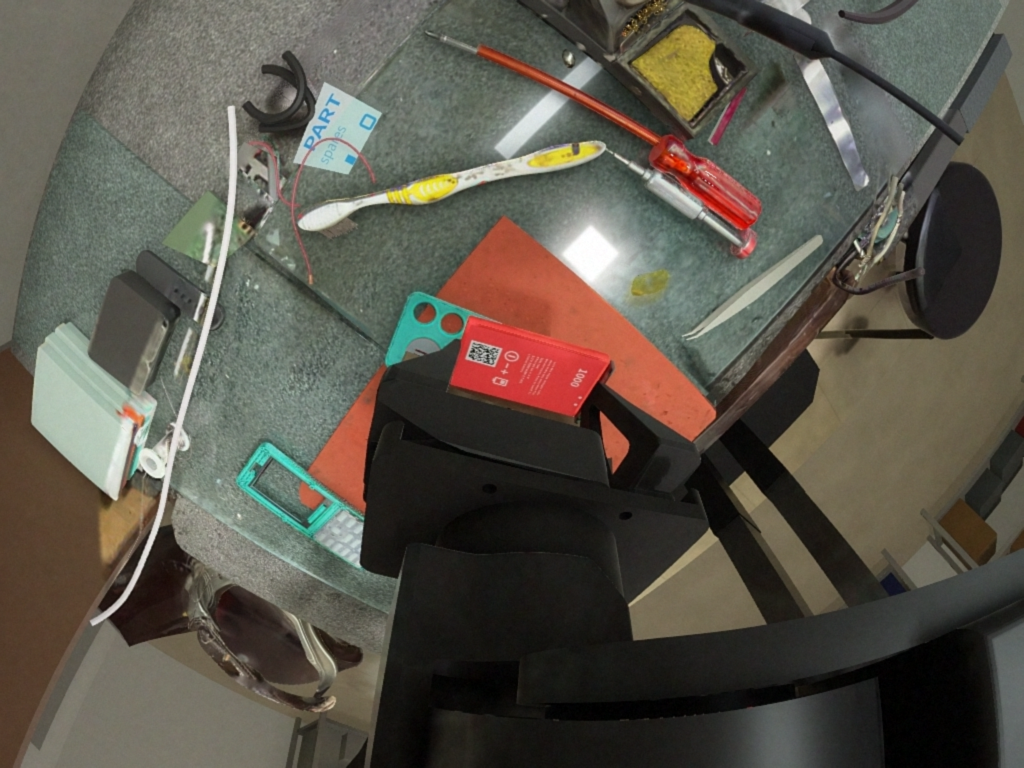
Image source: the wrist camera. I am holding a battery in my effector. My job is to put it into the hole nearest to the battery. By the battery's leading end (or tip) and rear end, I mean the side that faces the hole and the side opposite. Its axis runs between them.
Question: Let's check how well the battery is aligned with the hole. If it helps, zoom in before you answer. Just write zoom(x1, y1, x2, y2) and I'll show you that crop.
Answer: zoom(370, 260, 680, 570)
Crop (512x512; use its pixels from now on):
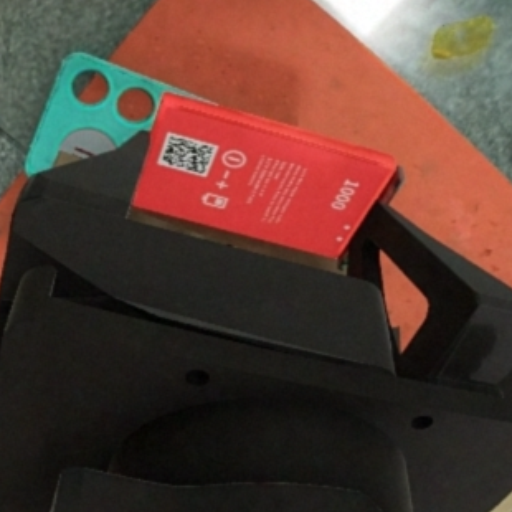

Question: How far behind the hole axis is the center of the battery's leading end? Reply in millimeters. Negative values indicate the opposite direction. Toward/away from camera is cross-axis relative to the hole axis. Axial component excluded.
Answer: 8.2

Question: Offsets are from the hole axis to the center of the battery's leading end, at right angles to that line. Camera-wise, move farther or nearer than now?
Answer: Nearer

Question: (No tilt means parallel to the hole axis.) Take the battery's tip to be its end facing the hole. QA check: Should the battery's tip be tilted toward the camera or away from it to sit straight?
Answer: The tip should be tilted 9° toward the camera.

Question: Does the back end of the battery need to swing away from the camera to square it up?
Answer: Yes

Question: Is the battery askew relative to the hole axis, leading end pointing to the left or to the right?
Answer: Right

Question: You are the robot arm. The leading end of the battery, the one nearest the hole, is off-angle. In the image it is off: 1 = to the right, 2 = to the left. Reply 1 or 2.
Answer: 1

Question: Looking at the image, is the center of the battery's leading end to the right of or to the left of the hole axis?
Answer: Right

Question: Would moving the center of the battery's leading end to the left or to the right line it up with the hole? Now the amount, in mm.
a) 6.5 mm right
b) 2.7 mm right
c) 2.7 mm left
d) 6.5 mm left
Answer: d

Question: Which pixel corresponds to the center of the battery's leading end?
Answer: (239, 231)

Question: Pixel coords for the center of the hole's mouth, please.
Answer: (206, 244)

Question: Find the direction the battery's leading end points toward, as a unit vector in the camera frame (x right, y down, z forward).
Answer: [-0.30, 0.65, 0.70]

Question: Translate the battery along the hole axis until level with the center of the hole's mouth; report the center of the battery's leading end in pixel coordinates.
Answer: (233, 241)
